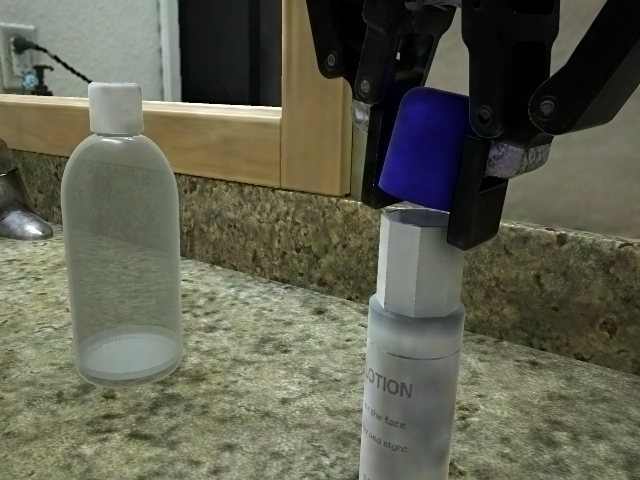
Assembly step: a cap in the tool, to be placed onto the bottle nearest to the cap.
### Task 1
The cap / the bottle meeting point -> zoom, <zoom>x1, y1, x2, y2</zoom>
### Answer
<zoom>270, 50, 500, 280</zoom>
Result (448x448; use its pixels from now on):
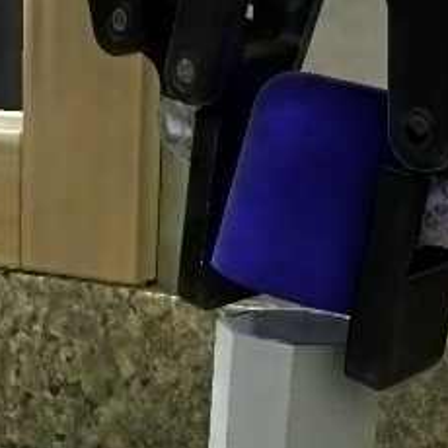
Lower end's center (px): [307, 285]
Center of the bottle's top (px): [300, 325]
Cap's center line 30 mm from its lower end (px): [354, 121]
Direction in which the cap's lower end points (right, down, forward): [-0.21, 0.93, 0.31]
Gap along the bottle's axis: 7.3 mm
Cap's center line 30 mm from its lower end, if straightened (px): [320, 116]
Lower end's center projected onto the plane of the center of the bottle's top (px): [304, 324]

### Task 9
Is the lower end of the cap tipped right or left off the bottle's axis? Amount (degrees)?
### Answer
Left, 11°

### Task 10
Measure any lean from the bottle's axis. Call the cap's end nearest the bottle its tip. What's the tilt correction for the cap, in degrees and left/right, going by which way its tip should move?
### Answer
11° right

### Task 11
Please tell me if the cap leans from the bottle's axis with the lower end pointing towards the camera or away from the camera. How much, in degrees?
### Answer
Away, 1°
